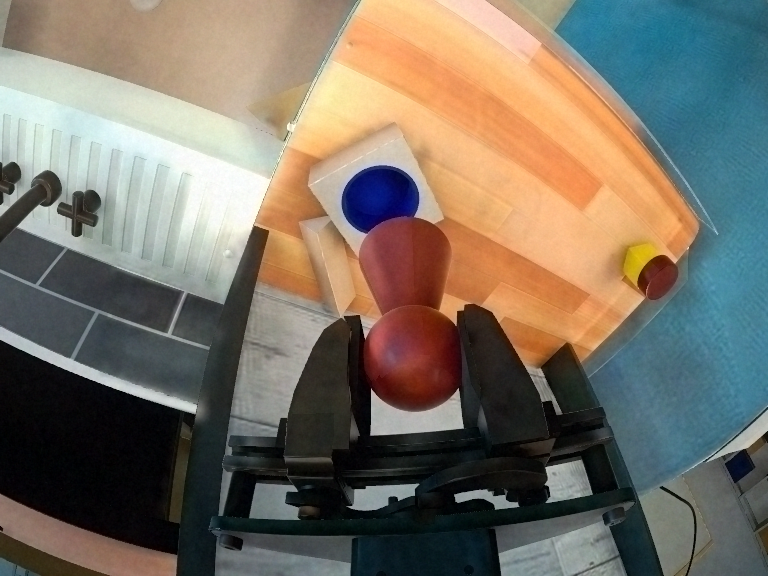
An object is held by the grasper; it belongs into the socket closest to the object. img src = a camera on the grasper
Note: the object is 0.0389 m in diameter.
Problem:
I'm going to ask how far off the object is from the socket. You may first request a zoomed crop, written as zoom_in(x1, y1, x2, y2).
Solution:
zoom_in(140, 20, 570, 450)
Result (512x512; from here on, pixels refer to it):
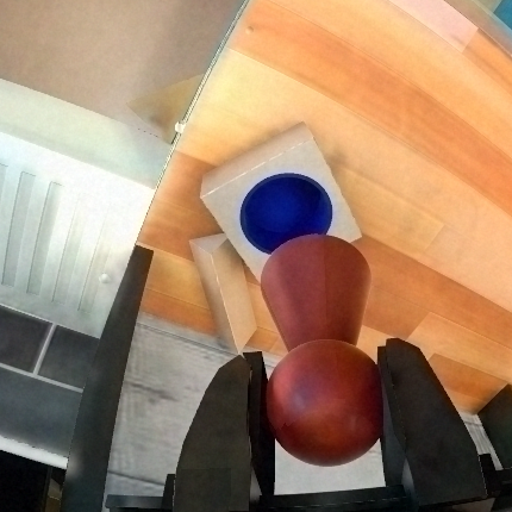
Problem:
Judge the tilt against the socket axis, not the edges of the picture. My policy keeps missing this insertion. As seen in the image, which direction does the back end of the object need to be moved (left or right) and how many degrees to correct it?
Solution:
Right, 7 degrees
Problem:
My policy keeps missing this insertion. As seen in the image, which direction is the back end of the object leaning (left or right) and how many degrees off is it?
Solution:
Left, 7 degrees
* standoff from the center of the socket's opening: 69 mm
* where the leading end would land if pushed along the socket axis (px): [291, 202]
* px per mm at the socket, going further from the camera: 1.8
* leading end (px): [316, 282]
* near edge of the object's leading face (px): [303, 234]
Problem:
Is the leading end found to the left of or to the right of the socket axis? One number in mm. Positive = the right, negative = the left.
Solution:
4
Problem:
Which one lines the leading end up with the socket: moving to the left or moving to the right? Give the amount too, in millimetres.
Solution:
left, 4 mm
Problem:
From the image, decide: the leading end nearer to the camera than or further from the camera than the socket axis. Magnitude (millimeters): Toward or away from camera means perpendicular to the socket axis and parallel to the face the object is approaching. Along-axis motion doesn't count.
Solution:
nearer, 7 mm
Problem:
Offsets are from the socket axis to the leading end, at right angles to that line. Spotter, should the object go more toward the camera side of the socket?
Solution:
No
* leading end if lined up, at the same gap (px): [308, 299]
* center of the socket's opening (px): [286, 216]
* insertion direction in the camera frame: [-0.12, -0.63, 0.77]
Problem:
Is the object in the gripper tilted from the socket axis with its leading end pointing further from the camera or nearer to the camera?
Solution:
further
